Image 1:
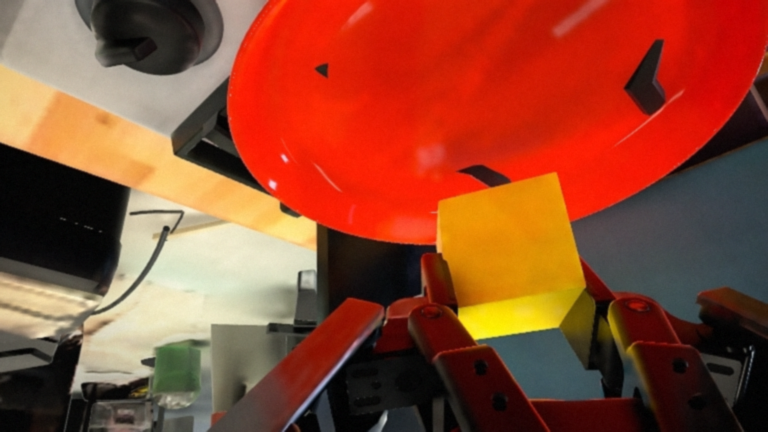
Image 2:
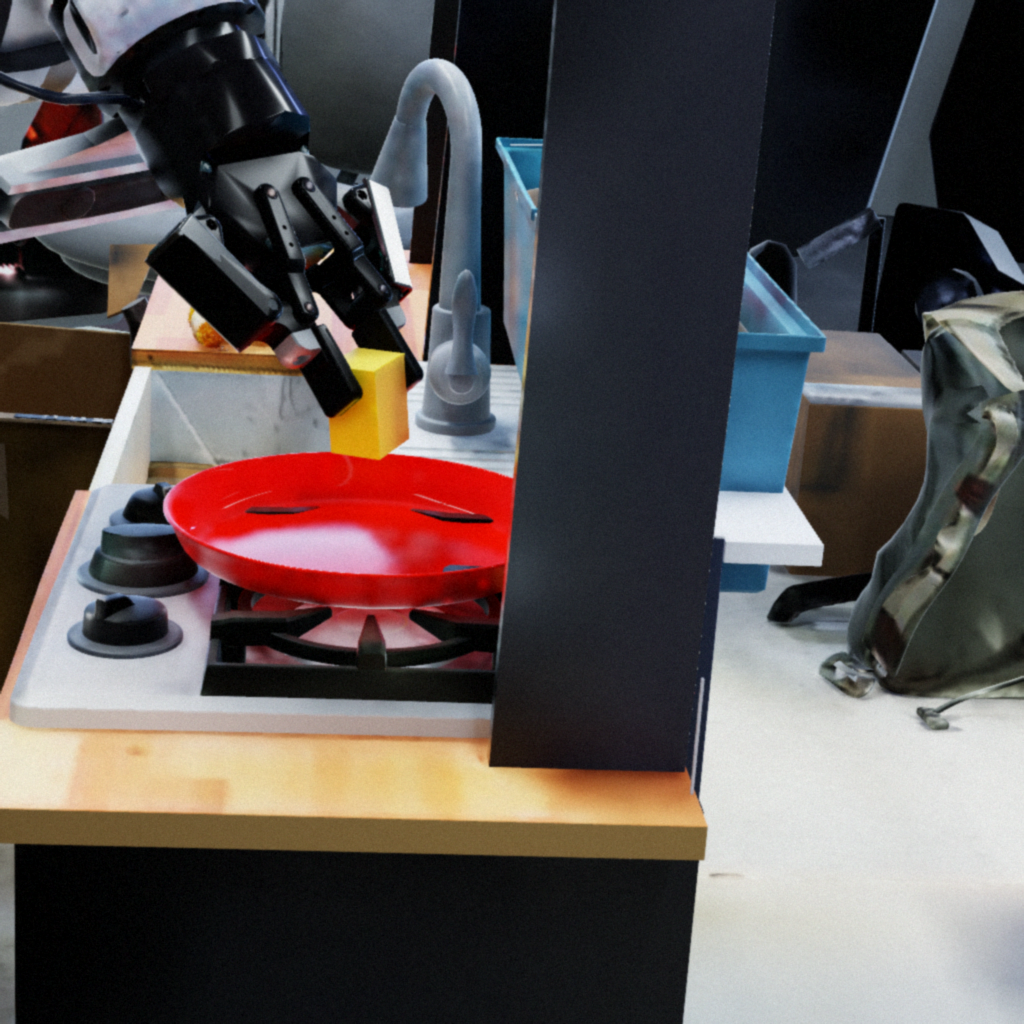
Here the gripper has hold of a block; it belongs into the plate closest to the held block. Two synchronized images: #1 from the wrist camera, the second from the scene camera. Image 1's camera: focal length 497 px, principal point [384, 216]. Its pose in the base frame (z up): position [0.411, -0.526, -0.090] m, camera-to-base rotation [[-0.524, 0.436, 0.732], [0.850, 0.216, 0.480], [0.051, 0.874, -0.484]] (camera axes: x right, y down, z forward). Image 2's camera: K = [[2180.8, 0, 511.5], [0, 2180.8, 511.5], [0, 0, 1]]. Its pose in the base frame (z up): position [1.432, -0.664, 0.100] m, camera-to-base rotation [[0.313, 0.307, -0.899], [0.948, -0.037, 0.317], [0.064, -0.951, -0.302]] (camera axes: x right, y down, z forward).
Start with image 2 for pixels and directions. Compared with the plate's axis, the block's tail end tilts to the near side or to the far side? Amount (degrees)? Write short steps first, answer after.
If it were straight, the block would be seen about 74° from end-on
It's seen about 76° from end-on
Its tail end leans 76 - 74 = 2° to the far side, so its leading end points to the near side
Final answer: 2° to the far side
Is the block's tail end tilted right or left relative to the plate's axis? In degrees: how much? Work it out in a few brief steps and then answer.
Leading end at [370, 446]
30 mm back along its center line: [366, 381]
If it were straight, that would be at [373, 381]
The difference has a component of 7.0 px left
At about 2.24 px/mm, that's 7.0 / 2.24 = 3.1 mm
Its tail end leans asin(3.1 / 30) = 6° that way, so its leading end points right
Final answer: 6° left
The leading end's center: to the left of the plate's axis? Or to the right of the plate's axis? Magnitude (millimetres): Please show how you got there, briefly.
Leading end at [370, 446], plate at [366, 508]
Gap along the axis ≈ 30.1 mm
Pushed straight in, it lands at [367, 509]
Its miss has a component of 1.5 px right
Scale that way ≈ 2.2 px/mm
Offset = 1.5 / 2.2 = 0.7 mm
Final answer: 0.7 mm right
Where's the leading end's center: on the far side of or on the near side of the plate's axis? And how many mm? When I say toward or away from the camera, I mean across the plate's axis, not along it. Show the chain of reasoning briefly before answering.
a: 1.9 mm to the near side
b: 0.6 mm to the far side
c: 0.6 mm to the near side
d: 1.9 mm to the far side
Image 2: leading end at [370, 446], plate at [366, 508]
Image 1: leading end at [490, 211], plate at [481, 139]
Let g be the gap along the axis, d the offset away from image 2's camera, and s the offset to the right in image 2
s ≈ 0.7 mm
In image 2 it looks 28.1 mm out along the axis: 0.95 g + 0.3 d = 28.1
In image 1 it looks -1.4 mm across the axis (right is positive): 0.89 d + 0.45 s = -1.4
Solving: g = 30.2 mm, d = -1.9 mm
Final answer: a
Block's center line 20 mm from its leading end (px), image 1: [498, 261]
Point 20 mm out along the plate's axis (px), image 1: [489, 183]
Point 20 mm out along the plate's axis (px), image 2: [368, 466]
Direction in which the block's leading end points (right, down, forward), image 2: [0.04, 0.96, 0.27]
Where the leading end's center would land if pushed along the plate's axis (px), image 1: [478, 142]
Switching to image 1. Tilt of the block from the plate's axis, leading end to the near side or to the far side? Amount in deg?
6° to the far side
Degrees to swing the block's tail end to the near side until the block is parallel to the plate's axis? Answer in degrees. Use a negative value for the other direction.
-6
